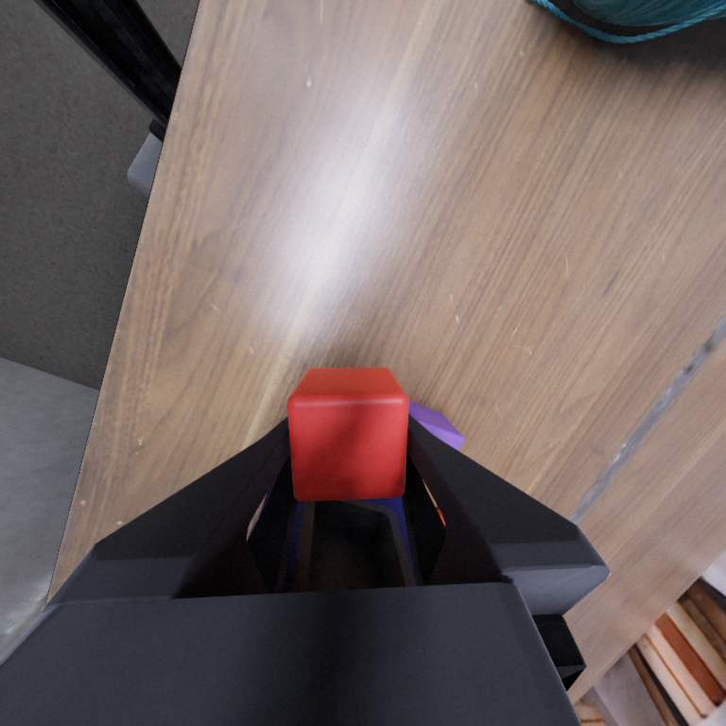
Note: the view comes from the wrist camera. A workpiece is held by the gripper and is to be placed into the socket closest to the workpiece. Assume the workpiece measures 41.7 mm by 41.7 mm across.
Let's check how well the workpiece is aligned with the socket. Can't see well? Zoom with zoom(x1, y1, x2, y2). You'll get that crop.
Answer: zoom(170, 360, 490, 680)
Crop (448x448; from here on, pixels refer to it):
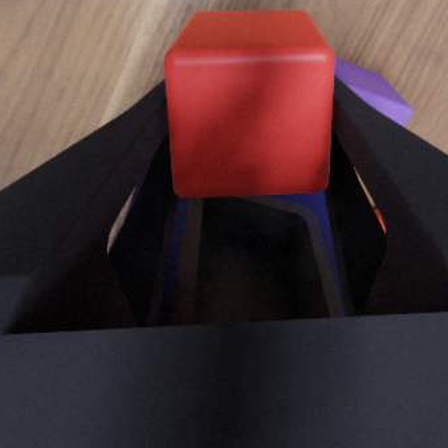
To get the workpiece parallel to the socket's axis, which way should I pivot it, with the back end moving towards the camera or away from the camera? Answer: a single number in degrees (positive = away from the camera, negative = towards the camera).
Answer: 9
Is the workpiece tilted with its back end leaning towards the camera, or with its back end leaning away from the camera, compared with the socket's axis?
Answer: towards
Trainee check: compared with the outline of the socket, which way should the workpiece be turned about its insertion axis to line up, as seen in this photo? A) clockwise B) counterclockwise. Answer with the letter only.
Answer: B
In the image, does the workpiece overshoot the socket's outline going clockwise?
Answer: Yes.
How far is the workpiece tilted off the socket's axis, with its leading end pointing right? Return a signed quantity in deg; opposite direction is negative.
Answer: 23
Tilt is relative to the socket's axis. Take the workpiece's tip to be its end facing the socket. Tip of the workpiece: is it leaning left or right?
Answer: Right.
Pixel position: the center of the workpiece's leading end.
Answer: [251, 149]
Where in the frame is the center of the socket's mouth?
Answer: [261, 257]
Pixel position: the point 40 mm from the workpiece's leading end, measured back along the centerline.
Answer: [250, 30]
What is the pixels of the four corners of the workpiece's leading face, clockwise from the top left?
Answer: [198, 116], [304, 113], [328, 196], [174, 202]
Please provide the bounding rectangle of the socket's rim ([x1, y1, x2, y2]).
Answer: [192, 188, 338, 350]
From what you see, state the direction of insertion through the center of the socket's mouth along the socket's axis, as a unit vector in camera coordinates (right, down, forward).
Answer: [-0.42, 0.89, 0.20]
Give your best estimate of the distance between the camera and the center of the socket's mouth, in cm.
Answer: 14.7 cm
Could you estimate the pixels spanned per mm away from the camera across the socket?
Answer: 2.4
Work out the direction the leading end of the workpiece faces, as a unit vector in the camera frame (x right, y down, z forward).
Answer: [0.00, 0.97, 0.23]
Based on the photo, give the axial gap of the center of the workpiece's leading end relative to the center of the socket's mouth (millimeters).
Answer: 37 mm
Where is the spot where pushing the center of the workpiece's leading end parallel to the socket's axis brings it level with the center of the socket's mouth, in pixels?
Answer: [208, 235]
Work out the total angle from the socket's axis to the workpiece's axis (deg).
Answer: 25°
